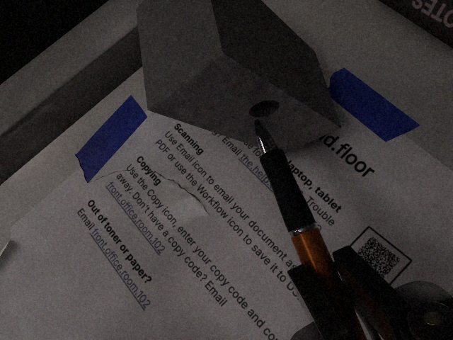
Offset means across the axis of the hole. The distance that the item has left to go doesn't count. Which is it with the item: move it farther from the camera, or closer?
Move it closer to the camera, 4.6 mm.
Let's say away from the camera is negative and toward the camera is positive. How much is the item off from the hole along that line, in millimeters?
-4.6 mm
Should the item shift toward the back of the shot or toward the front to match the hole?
Toward the front
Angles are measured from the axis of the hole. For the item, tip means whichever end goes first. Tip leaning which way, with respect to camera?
Toward the camera.
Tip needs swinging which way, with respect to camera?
Away from the camera.
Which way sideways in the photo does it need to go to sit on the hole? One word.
right
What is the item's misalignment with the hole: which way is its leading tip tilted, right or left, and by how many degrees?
Left, 8.2 degrees
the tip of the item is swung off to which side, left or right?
left
